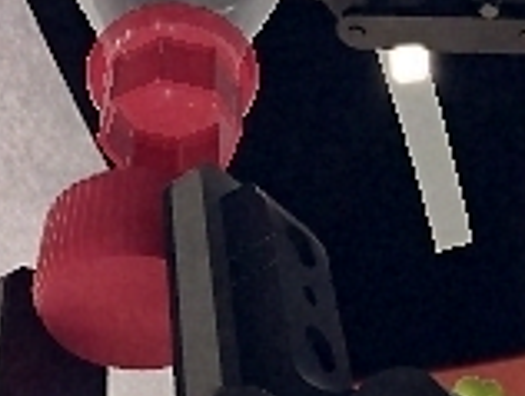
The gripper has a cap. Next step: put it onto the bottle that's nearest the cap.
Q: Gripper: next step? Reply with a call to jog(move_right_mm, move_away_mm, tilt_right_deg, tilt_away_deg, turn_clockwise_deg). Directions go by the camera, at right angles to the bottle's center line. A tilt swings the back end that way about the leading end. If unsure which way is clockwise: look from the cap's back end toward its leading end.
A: jog(3.7, -3.5, 0, 0, 0)
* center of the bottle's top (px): [169, 136]
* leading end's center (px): [140, 238]
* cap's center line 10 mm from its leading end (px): [137, 286]
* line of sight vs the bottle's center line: 40 degrees
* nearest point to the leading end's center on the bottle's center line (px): [165, 223]
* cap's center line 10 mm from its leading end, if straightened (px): [136, 286]
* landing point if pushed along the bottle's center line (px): [147, 150]
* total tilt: 0 degrees
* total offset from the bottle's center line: 5.1 mm
